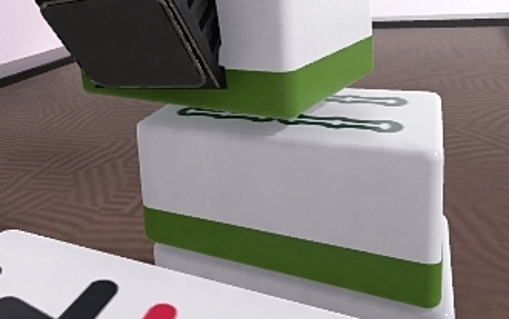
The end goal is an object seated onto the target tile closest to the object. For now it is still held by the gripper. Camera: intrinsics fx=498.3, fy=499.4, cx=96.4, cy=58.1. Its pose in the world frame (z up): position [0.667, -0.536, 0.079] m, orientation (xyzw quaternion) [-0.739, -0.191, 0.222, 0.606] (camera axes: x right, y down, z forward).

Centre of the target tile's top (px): [287, 106]
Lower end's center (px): [219, 84]
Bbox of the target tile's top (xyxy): [130, 80, 445, 153]
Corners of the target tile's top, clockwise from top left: [130, 122], [201, 80], [442, 90], [445, 153]
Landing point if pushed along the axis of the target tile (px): [220, 99]
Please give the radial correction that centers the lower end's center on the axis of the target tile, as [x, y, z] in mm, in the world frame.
[14.2, -1.7, 0.0]
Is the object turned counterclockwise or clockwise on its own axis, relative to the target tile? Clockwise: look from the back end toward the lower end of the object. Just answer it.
Clockwise
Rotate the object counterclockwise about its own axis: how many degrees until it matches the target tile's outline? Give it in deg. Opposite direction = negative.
14
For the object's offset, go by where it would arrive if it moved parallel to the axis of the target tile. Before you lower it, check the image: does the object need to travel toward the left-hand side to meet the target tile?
No
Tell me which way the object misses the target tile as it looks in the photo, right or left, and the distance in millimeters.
Left, 13 millimeters
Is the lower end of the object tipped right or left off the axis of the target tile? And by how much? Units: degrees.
Right, 1 degree
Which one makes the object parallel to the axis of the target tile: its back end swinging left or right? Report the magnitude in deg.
Right, 1 degree
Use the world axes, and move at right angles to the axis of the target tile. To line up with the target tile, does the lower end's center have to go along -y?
Yes
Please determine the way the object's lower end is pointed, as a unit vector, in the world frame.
[0.02, 0.01, -1.00]
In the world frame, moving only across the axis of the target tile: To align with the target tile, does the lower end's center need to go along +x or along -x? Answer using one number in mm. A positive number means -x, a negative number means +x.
-14
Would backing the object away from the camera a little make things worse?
Yes
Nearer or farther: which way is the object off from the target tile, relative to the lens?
Farther
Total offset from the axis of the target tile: 14 mm
